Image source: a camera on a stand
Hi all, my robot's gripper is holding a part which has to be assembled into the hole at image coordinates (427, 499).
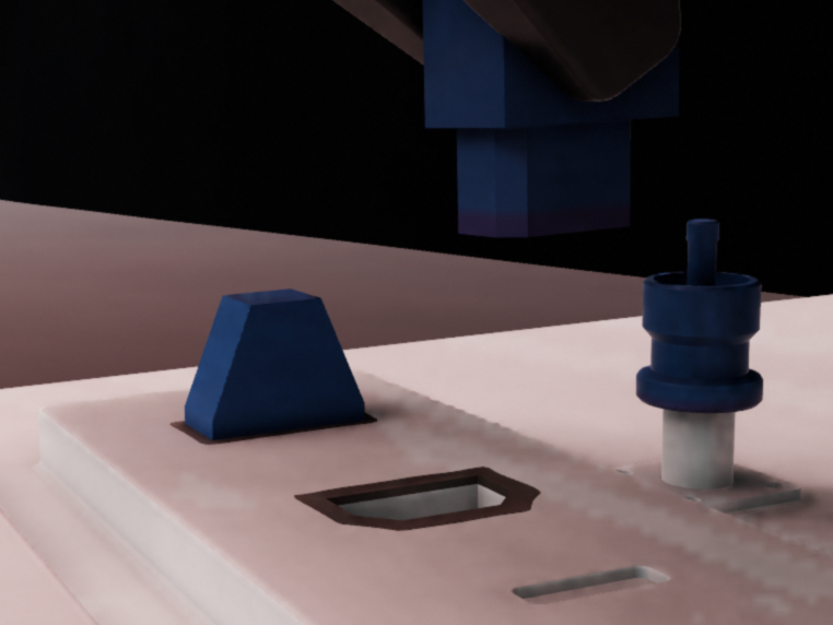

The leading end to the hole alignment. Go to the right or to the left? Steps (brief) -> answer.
Leading end at [551, 229], hole at [427, 499]
Gap along the axis ≈ 28.4 mm
Pushed straight in, it lands at [549, 509]
Its miss has a component of 122.4 px to the right
Scale that way ≈ 10.01 px/mm
Offset = 122.4 / 10.01 = 12.2 mm
Answer: left
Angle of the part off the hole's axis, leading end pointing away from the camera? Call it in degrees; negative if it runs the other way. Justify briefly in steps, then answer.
If it were straight, the part would be seen about 83° from end-on
It's seen about 84° from end-on
Its rear end leans 84 - 83 = 1° further from the camera, so its leading end points nearer to the camera
Answer: -1
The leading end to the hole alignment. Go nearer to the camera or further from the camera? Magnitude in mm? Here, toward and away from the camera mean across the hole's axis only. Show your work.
Leading end at [551, 229], hole at [427, 499]
Gap along the axis ≈ 28.4 mm
Pushed straight in, it lands at [549, 509]
Its miss has a component of 6.6 px nearer to the camera
Scale that way ≈ 2.97 px/mm
Offset = 6.6 / 2.97 = 2.2 mm
Answer: 2.2 mm further
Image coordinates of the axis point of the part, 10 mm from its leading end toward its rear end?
[551, 125]
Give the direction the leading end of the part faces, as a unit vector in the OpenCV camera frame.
[0.05, 0.99, 0.15]
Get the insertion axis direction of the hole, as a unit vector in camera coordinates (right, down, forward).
[0.04, 0.98, 0.17]
